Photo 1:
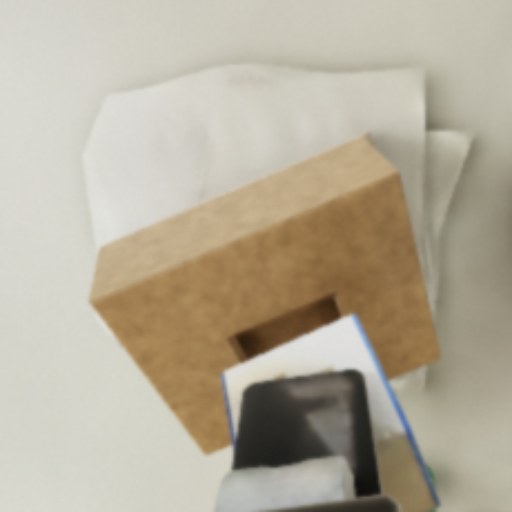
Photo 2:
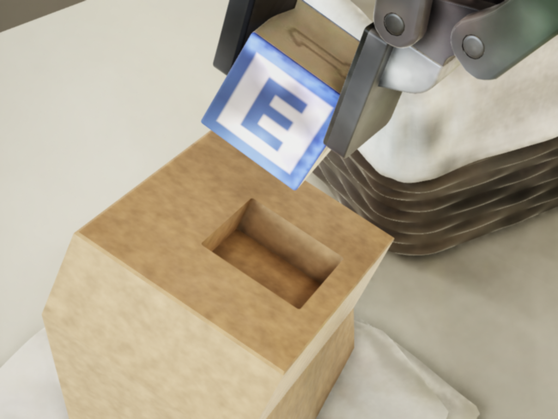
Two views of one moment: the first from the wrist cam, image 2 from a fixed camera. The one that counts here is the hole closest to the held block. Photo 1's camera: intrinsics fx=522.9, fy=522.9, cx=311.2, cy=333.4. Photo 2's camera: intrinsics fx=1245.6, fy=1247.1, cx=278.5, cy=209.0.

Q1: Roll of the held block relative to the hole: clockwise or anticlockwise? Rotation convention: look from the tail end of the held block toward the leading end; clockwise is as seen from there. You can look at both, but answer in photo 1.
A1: Anticlockwise
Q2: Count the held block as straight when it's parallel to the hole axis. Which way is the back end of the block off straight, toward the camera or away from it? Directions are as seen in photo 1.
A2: Away from the camera, by 6°.
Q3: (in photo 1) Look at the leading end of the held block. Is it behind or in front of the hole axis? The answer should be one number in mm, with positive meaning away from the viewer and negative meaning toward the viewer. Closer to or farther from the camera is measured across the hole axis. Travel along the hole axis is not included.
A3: -15.9
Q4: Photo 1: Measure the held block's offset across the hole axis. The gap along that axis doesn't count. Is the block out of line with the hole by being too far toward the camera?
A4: Yes
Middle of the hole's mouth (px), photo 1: [299, 356]
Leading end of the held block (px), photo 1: [311, 384]
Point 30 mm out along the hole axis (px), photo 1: [326, 433]
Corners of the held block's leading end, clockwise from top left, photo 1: [219, 371], [354, 311], [389, 395], [275, 444]
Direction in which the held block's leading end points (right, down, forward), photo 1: [-0.24, -0.65, 0.72]
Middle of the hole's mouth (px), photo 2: [274, 251]
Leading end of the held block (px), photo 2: [269, 134]
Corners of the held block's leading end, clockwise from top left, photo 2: [198, 122], [246, 80], [335, 145], [294, 192]
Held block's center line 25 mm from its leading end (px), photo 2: [314, 62]
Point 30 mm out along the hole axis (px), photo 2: [318, 166]
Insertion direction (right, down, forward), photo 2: [-0.38, 0.74, 0.55]
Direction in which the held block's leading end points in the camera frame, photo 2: [-0.45, 0.68, 0.58]
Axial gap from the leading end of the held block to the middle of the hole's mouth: 29.2 mm
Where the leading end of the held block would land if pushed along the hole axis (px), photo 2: [229, 217]
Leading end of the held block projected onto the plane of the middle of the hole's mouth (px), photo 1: [286, 312]
